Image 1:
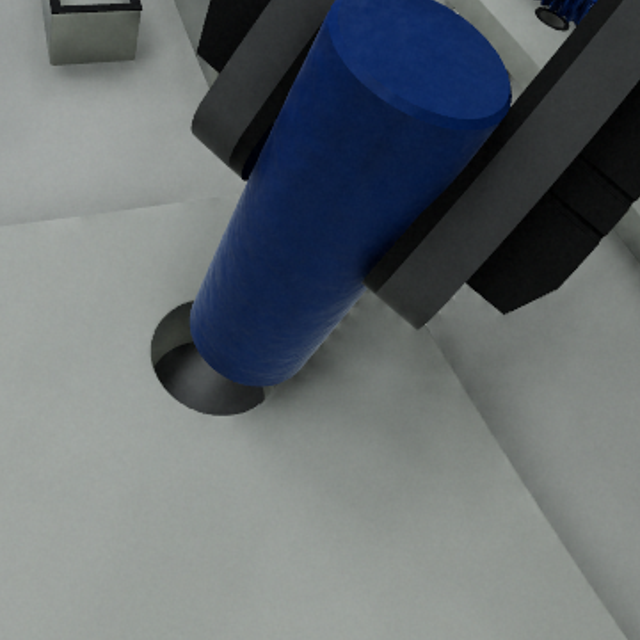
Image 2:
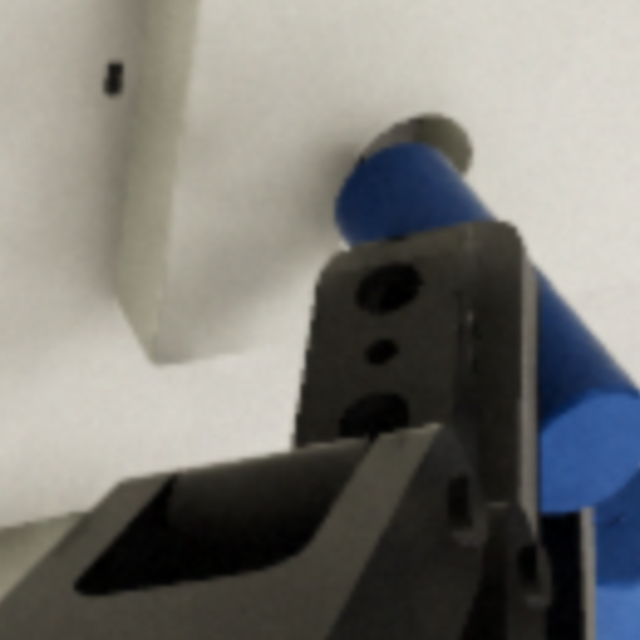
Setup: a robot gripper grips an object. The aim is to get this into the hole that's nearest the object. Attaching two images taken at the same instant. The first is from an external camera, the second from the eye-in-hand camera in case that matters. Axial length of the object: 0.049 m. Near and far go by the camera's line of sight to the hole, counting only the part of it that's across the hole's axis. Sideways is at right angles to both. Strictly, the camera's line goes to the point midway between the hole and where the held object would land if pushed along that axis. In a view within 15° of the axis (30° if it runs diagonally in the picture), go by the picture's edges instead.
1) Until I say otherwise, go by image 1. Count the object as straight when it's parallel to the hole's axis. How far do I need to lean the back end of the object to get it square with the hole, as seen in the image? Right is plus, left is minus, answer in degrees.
-6°

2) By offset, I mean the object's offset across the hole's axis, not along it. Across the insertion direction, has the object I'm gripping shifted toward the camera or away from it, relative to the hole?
It has shifted away from the camera.

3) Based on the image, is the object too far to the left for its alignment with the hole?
No

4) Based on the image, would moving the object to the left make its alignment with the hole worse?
No

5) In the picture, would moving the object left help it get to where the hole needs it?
Yes
